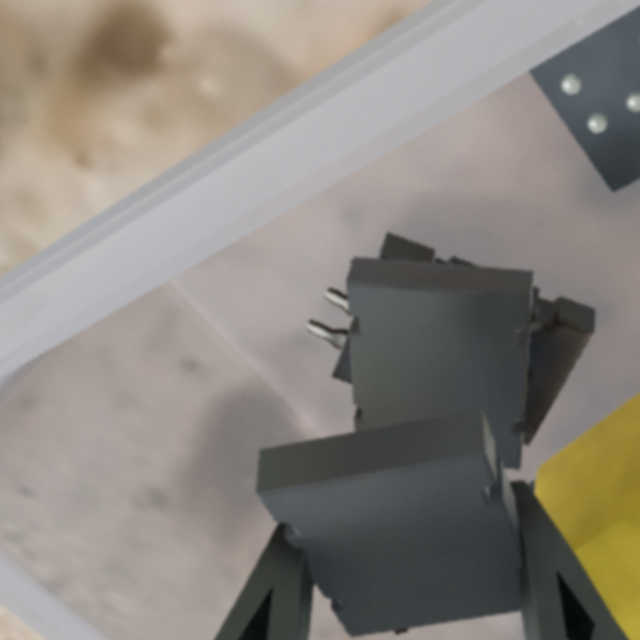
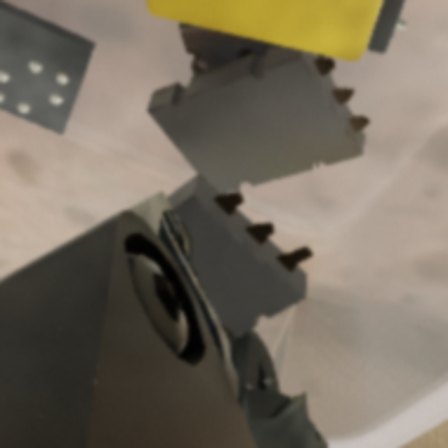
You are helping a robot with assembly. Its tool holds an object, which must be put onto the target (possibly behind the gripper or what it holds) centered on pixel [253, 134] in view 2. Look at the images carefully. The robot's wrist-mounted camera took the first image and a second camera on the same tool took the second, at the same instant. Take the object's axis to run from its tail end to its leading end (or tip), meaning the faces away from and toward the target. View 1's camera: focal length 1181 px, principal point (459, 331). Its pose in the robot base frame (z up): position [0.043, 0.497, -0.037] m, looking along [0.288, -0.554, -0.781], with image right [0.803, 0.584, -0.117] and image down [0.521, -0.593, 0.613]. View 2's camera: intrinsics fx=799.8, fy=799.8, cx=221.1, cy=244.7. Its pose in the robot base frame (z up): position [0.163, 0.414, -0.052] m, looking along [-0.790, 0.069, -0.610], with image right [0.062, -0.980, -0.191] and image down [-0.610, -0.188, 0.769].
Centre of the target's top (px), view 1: (437, 382)
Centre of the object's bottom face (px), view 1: (410, 509)
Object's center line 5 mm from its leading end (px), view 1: (410, 556)
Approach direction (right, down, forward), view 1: [0.12, -0.61, 0.78]
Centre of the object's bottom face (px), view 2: (182, 272)
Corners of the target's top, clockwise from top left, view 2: (144, 111), (301, 55), (363, 158), (214, 198)
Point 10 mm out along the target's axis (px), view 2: (241, 184)
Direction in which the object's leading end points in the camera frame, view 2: [0.13, -0.62, 0.77]
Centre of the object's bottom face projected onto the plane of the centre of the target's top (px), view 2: (219, 141)
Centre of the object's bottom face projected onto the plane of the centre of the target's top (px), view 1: (444, 344)
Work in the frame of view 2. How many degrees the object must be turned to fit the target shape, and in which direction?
14° clockwise
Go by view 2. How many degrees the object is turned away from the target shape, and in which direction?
14° counterclockwise
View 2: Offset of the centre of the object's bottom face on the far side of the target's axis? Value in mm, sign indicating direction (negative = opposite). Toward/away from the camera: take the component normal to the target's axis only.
3.1
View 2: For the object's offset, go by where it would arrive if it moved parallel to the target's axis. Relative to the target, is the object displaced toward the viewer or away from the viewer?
Away from the viewer
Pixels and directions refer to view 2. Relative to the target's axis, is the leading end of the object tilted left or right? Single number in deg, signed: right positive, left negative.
-1
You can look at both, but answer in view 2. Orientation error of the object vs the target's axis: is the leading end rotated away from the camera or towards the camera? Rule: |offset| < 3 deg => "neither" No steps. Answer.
Away
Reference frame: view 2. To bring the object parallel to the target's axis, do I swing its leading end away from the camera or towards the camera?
Towards
